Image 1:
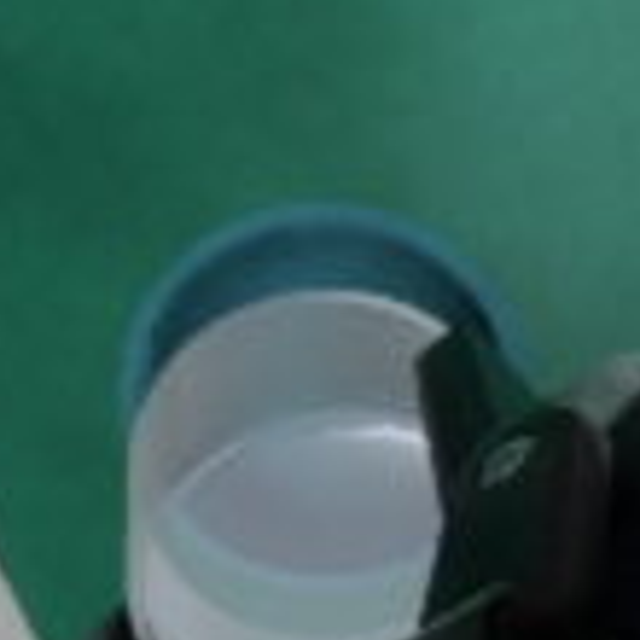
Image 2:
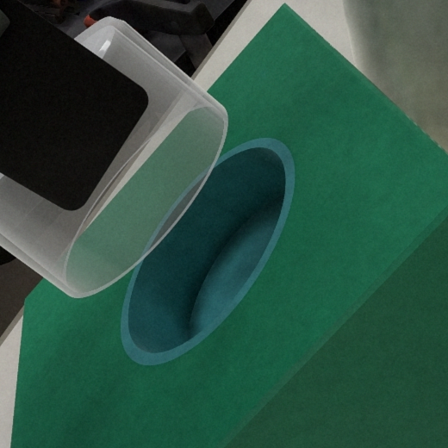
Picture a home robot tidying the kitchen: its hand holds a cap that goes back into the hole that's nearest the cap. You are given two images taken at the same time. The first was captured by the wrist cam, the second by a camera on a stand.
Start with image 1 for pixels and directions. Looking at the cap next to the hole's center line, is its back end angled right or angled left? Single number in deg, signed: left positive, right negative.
-4
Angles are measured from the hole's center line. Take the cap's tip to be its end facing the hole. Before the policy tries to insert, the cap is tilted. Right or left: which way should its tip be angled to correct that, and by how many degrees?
Right, 4 degrees
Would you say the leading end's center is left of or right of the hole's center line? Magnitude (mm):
right, 0.3 mm
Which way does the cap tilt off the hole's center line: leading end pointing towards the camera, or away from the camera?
towards
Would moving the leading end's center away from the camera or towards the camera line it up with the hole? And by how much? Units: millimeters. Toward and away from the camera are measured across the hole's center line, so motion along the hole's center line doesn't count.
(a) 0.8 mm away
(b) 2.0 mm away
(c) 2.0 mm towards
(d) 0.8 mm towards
c
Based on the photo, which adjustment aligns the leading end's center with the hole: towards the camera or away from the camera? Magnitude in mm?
towards, 2.0 mm
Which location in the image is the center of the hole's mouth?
x=324, y=408
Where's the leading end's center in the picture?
x=326, y=478
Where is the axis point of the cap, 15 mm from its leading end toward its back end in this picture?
x=335, y=544
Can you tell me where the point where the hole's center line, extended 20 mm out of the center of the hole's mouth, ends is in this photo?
x=323, y=475
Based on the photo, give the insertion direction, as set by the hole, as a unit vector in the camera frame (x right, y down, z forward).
[0.03, -0.33, 0.94]
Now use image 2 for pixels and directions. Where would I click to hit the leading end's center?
x=143, y=195
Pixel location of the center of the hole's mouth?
x=202, y=244
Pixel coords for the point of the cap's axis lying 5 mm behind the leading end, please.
x=123, y=179
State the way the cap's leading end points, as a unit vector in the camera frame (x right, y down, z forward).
[0.66, 0.61, 0.45]
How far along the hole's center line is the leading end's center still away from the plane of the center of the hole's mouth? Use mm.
16.6 mm
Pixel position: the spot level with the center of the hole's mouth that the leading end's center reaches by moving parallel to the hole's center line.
x=209, y=238
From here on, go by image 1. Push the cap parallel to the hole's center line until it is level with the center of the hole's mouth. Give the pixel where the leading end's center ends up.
x=326, y=423
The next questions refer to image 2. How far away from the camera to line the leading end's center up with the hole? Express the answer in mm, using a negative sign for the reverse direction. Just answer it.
1.0
